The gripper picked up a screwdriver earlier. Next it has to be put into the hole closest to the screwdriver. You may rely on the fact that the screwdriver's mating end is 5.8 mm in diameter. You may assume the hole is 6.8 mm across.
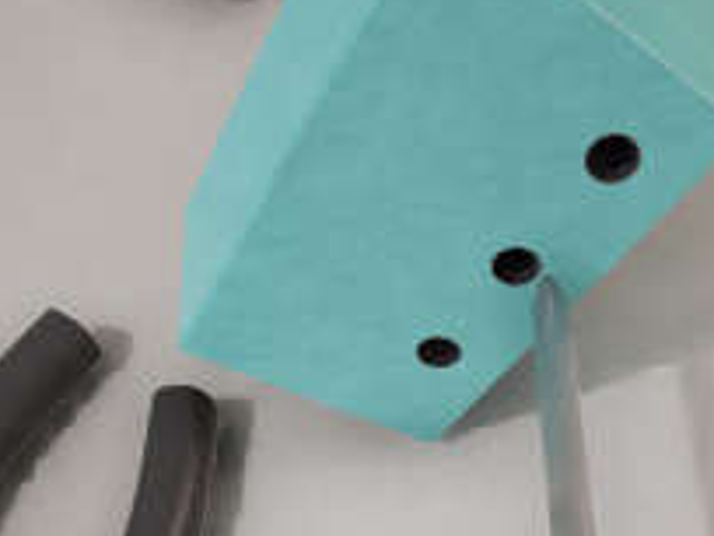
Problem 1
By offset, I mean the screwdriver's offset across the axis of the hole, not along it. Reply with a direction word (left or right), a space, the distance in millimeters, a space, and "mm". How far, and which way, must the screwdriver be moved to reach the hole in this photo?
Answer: left 4 mm

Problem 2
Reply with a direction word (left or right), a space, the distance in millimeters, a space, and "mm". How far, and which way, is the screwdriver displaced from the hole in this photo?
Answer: right 4 mm
